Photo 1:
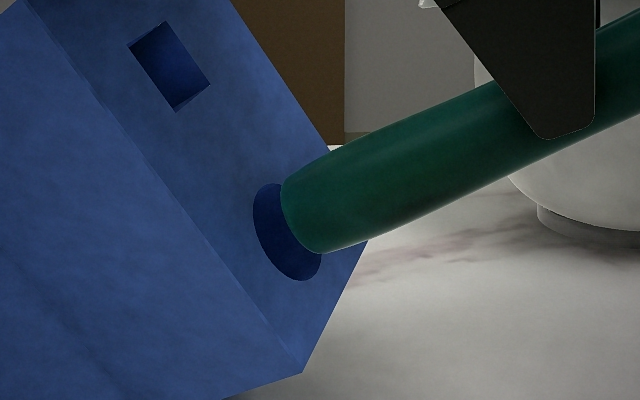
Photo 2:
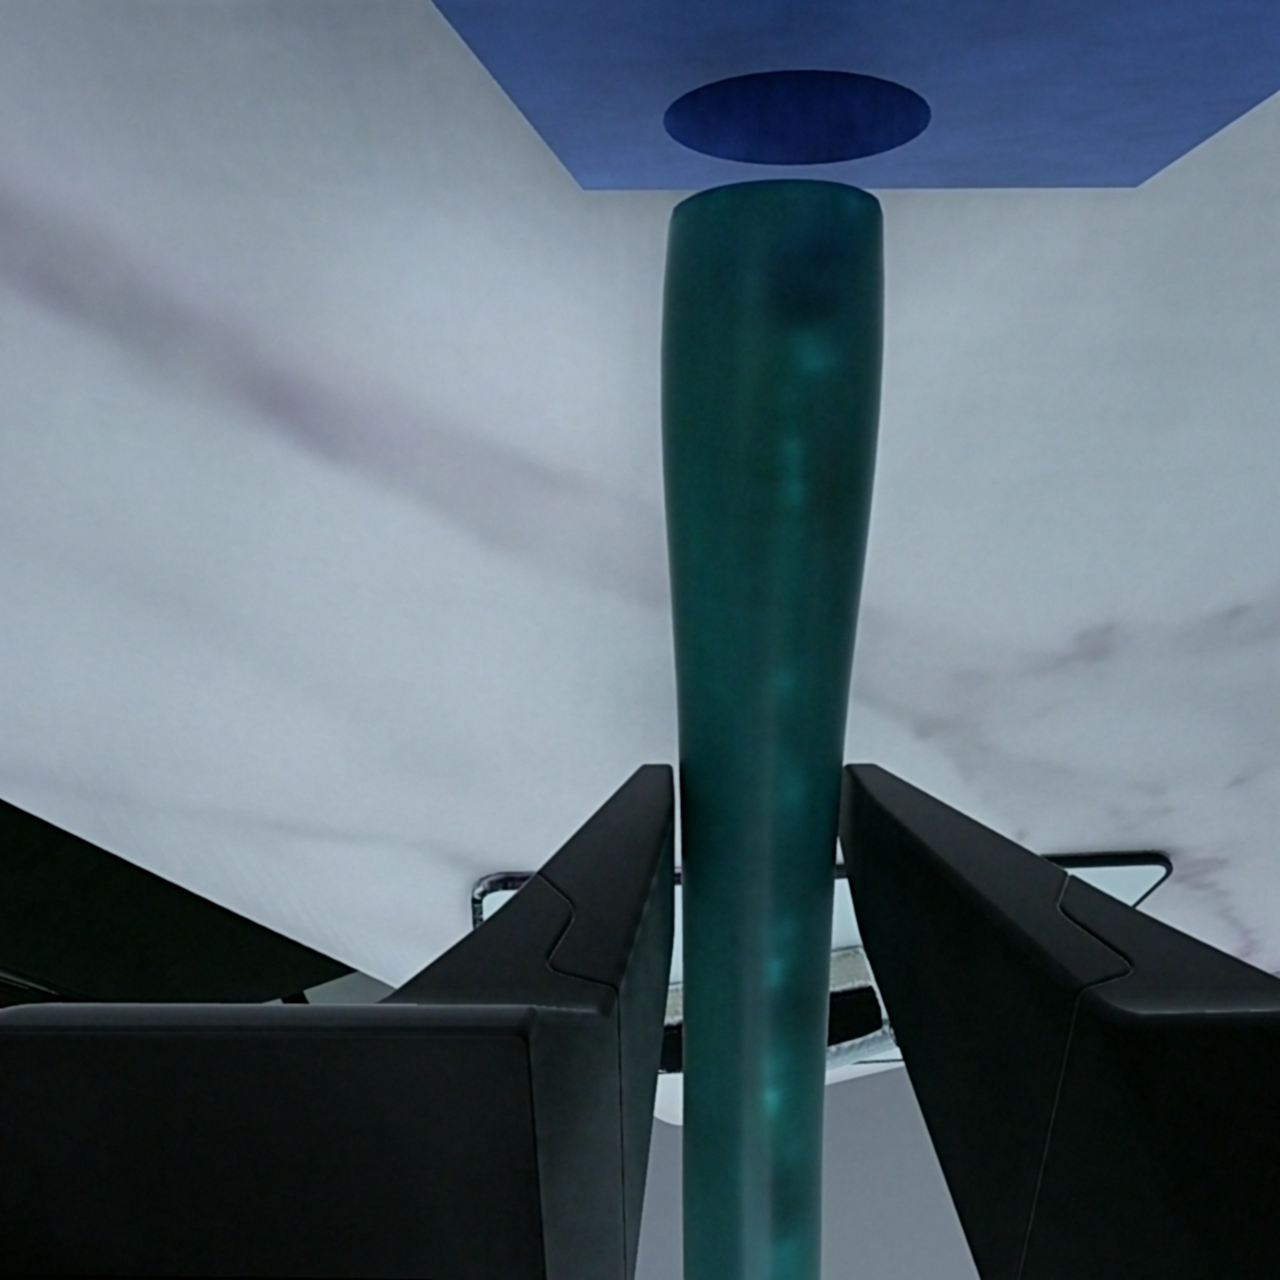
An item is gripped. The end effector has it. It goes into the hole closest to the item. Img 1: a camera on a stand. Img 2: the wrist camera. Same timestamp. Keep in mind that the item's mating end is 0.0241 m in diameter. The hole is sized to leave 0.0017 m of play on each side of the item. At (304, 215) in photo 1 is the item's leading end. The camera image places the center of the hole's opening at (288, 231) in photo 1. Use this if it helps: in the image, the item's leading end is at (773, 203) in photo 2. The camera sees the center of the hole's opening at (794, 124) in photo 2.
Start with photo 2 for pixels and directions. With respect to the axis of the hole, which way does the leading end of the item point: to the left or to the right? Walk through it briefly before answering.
Leading end at (773, 203)
50 mm back along its center line: (764, 663)
If it were straight, that would be at (741, 663)
The difference has a component of 22.9 px to the right
At about 8.45 px/mm, that's 22.9 / 8.45 = 2.7 mm
Its tail end leans asin(2.7 / 50) = 3° that way, so its leading end points to the left
Answer: Left

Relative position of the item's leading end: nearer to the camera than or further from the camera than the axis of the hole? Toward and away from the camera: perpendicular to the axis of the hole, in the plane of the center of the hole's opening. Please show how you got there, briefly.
Photo 2: leading end at (773, 203), hole at (794, 124)
Photo 1: leading end at (304, 215), hole at (288, 231)
Let g be the gap along the axis, d the offset away from photo 2's camera, and s the offset to the right in photo 2
s ≈ -1.5 mm
In photo 2 it looks 6.9 mm out along the axis: 0.95 g + 0.3 d = 6.9
In photo 1 it looks -1.9 mm across the axis (down is positive): 0.95 d - 0.31 s = -1.9
Solving: g = 8.0 mm, d = -2.5 mm
Answer: Nearer

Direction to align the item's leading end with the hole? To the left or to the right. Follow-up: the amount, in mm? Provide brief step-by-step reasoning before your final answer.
Leading end at (773, 203), hole at (794, 124)
Gap along the axis ≈ 8.0 mm
Pushed straight in, it lands at (779, 116)
Its miss has a component of 15.0 px to the left
Scale that way ≈ 9.81 px/mm
Offset = 15.0 / 9.81 = 1.5 mm
Answer: Right, 1.5 mm
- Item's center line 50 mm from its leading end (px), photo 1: (479, 132)
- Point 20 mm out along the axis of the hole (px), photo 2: (779, 328)
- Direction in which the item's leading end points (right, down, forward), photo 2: [-0.02, -0.97, -0.25]
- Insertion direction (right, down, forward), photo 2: [0.04, -0.97, -0.25]
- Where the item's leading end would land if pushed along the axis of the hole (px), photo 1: (281, 226)

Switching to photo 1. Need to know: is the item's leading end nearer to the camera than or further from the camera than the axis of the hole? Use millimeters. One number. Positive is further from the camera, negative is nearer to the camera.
-2.2
